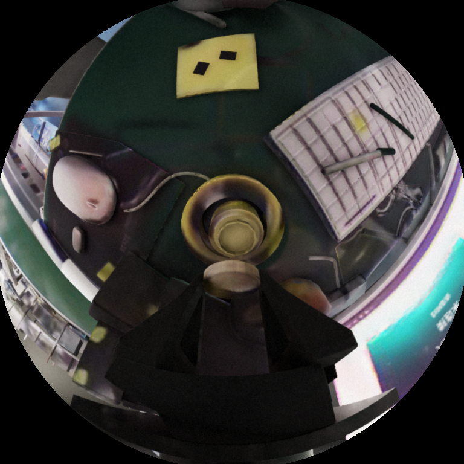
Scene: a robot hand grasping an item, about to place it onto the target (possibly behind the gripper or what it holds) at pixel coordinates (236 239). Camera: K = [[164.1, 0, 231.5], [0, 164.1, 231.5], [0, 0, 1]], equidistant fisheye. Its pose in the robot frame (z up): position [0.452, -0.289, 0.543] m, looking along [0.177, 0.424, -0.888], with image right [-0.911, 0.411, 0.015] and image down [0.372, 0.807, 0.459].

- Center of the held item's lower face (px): [231, 277]
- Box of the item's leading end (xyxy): [203, 260, 259, 289]
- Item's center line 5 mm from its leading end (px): [231, 283]
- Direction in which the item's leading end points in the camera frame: [-0.02, -0.68, 0.74]
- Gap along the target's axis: 35 mm
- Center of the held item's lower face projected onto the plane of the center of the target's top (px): [230, 250]
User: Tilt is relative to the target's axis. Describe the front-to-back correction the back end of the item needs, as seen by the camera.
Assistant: Leaning toward the camera
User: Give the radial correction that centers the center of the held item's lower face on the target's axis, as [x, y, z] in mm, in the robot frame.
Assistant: [-9.1, -7.8, 0.0]
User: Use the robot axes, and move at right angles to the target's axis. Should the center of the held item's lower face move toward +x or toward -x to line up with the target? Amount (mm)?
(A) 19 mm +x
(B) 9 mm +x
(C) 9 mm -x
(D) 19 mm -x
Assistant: C
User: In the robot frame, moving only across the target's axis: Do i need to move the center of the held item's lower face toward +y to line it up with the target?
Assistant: No
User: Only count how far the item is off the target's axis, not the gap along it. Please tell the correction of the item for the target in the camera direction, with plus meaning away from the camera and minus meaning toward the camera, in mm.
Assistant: -11 mm
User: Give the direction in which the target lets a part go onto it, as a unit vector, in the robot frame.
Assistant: [0.00, 0.00, -1.00]
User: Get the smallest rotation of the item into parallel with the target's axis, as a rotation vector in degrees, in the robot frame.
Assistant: [14, -6, 0]
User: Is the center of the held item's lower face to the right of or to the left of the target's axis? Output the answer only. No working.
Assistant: Left
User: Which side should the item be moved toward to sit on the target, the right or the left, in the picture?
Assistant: right
